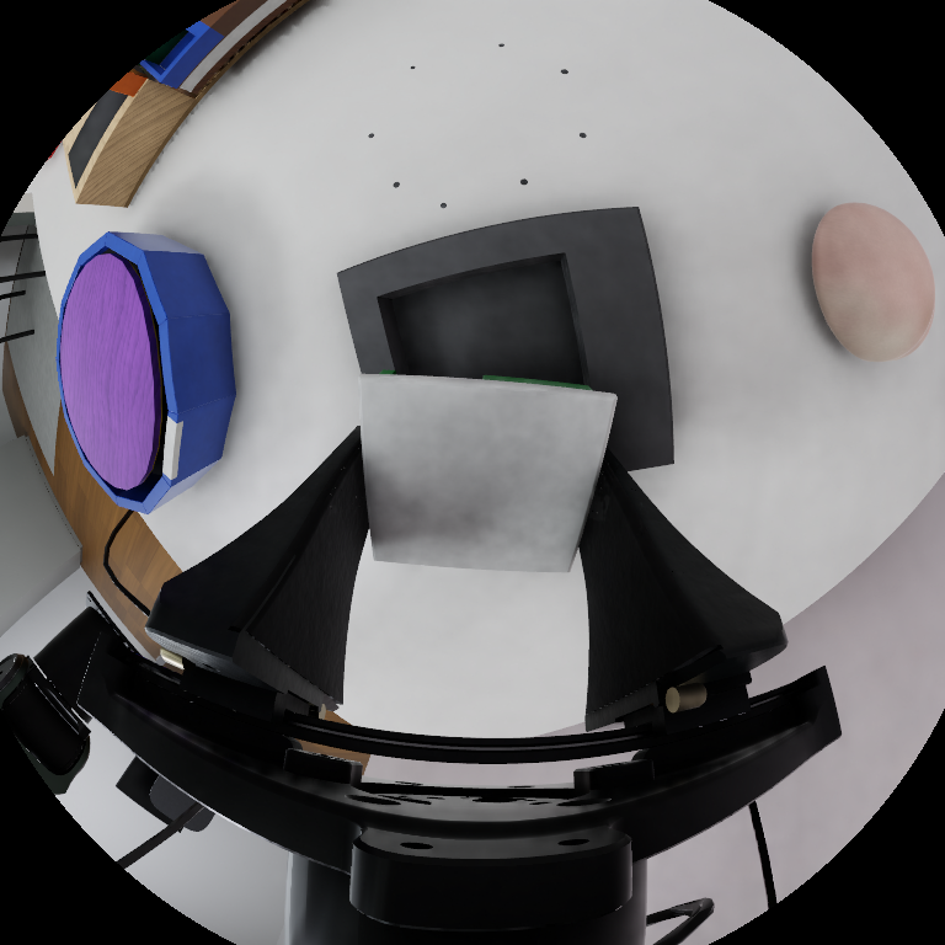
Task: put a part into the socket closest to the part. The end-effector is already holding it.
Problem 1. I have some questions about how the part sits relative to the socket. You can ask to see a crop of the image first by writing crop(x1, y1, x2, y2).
crop(210, 180, 730, 700)
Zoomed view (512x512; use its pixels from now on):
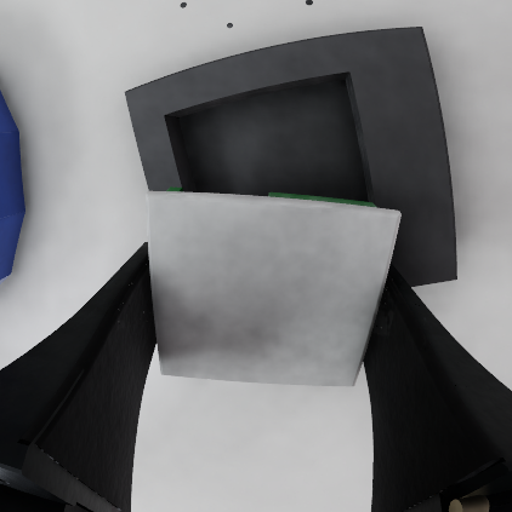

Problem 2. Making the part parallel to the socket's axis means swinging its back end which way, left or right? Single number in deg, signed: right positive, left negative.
-7

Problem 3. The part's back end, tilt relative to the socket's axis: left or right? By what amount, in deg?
7° right

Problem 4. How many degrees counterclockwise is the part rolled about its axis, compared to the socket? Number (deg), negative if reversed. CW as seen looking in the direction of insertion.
-17

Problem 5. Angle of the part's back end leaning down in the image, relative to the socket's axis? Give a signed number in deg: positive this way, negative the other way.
+7

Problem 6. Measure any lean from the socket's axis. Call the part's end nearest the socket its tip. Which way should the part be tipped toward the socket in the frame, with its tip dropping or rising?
dropping

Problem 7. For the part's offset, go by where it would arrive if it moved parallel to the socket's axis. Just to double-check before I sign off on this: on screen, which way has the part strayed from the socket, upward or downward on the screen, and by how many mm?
Downward, 30.5 mm

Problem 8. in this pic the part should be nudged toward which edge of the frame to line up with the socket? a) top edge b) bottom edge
a

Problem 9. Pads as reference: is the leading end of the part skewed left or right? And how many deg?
0°

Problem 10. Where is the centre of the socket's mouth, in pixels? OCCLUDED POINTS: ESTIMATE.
[270, 163]

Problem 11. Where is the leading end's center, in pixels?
[266, 266]

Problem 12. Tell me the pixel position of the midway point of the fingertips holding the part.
[266, 270]

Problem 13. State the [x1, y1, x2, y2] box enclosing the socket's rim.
[163, 71, 377, 252]

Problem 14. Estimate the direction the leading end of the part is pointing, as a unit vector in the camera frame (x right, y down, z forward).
[0.02, -0.49, 0.87]

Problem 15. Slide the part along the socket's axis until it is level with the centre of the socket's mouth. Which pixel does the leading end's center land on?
[269, 258]

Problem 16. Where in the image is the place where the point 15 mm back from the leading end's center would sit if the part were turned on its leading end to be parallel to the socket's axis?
[259, 285]
